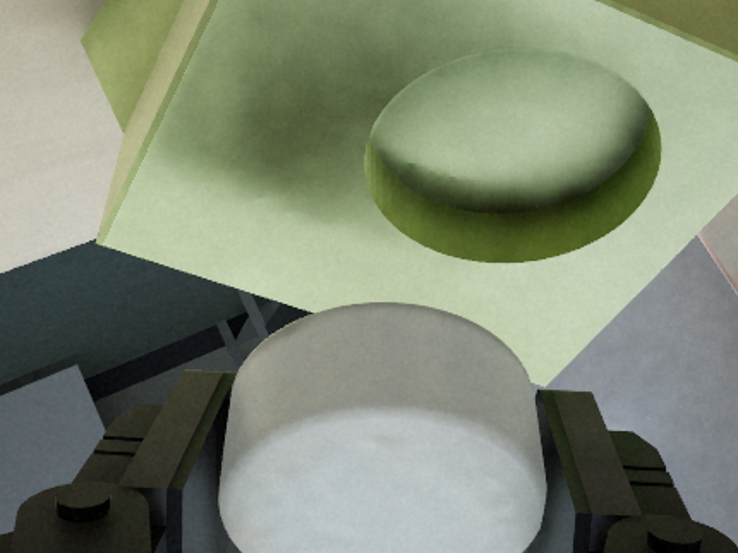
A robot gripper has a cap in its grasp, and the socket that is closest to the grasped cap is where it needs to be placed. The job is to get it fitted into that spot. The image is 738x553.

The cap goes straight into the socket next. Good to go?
No. Swing the cap's rear end 5° farther from the camera, pivoting on its leading end. Shift the cap 18 mm right and 14 mm closer to the camera. Then push it straight in.
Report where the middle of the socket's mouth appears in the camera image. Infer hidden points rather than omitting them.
[511, 164]
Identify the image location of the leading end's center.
[381, 406]
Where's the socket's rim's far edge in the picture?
[509, 263]
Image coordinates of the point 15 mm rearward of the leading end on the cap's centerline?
[382, 504]
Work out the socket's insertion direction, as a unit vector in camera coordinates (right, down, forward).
[0.02, -0.70, 0.71]
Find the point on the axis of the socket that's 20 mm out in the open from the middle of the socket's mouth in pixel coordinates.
[521, 275]
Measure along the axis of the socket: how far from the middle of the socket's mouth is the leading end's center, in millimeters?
29 mm
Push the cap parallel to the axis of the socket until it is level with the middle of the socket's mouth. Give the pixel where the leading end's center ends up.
[385, 239]
